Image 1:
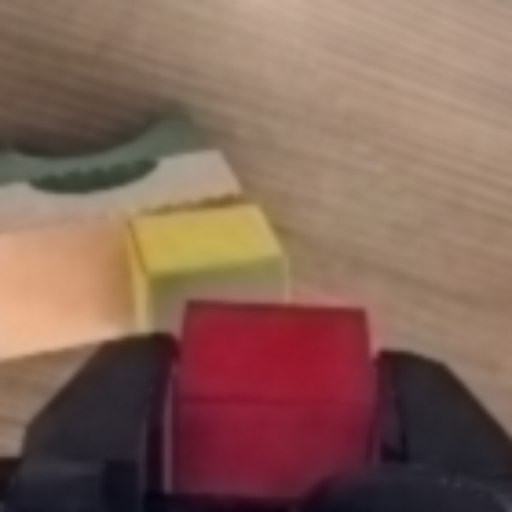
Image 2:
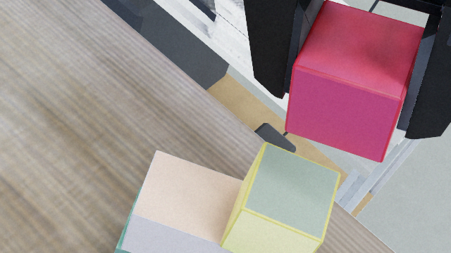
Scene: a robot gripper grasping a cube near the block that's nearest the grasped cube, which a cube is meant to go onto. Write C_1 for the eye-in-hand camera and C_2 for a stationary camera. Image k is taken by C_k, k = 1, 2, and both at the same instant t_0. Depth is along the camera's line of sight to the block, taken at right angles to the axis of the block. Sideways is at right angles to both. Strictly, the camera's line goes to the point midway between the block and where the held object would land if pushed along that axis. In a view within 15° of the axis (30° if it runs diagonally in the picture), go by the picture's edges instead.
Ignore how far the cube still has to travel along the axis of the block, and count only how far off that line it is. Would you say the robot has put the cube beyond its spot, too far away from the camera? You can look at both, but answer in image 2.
Yes

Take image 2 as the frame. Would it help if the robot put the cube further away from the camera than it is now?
No

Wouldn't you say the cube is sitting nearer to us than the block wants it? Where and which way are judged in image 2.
No

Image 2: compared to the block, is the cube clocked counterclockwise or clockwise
clockwise

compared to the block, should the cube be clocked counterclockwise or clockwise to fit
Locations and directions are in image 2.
counterclockwise

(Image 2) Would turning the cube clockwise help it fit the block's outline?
No.

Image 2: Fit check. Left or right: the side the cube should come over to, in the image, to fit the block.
Left

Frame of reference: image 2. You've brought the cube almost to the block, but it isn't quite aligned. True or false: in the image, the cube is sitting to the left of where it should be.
False

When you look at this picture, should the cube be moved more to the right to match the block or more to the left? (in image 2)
left

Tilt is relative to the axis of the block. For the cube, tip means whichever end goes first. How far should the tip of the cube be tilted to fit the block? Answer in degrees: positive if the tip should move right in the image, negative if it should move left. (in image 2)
-12.3°

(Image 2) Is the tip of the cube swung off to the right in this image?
Yes.
